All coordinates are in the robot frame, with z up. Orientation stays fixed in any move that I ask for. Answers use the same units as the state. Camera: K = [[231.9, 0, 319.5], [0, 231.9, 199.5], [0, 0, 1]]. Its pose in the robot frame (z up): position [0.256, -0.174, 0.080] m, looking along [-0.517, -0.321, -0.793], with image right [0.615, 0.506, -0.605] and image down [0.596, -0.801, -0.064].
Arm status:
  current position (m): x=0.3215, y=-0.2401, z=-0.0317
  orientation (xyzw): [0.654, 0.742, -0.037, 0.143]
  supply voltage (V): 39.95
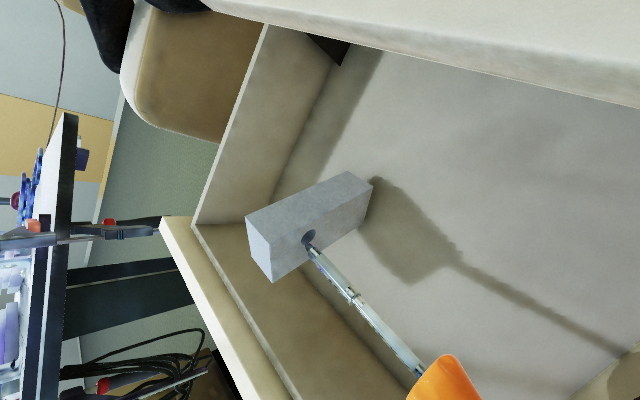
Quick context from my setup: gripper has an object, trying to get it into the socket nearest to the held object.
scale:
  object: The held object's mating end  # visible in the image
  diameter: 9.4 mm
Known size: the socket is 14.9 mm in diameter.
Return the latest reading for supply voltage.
39.95 V
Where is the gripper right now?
x=0.3215, y=-0.2401, z=-0.0317
